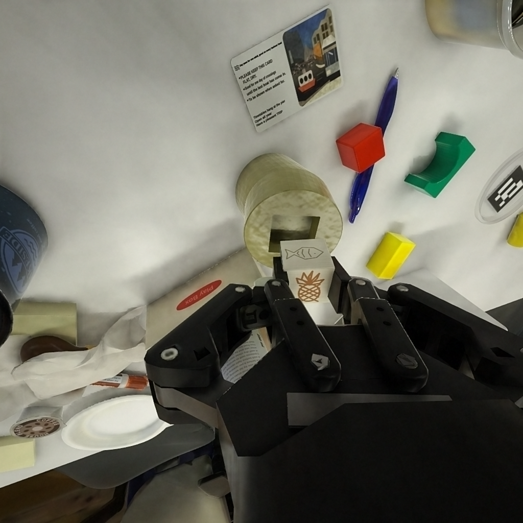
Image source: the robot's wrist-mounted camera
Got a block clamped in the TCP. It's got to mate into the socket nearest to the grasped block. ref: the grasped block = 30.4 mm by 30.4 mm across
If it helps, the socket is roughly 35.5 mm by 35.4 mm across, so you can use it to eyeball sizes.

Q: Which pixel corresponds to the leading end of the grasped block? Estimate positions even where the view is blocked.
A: [301, 256]
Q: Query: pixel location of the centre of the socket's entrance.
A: [292, 235]
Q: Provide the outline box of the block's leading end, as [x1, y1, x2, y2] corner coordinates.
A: [279, 237, 324, 274]
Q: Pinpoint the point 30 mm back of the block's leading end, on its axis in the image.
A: [307, 286]
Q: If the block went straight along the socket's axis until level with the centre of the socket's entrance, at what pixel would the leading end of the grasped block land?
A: [297, 238]
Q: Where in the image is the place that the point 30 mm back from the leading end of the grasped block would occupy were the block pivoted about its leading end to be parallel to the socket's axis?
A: [308, 288]
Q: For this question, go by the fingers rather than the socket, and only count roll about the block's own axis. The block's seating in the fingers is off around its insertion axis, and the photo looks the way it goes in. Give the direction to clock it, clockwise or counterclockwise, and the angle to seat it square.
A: clockwise, 5°
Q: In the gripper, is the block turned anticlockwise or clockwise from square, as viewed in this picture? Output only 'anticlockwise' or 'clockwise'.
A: anticlockwise
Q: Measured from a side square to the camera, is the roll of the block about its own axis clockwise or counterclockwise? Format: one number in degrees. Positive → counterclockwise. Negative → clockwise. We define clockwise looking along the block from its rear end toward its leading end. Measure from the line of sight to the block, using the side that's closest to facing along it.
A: -11
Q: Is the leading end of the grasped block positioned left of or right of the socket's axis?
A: Right
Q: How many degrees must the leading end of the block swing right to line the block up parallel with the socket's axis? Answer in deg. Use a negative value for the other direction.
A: 0
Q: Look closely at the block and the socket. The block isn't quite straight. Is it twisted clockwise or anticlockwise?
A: anticlockwise
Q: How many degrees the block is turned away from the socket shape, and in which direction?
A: 8° counterclockwise
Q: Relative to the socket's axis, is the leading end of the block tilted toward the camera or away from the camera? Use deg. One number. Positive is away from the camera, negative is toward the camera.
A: 3
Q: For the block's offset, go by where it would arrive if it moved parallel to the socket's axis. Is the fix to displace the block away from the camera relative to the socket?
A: No
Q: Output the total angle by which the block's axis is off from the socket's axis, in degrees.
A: 3°
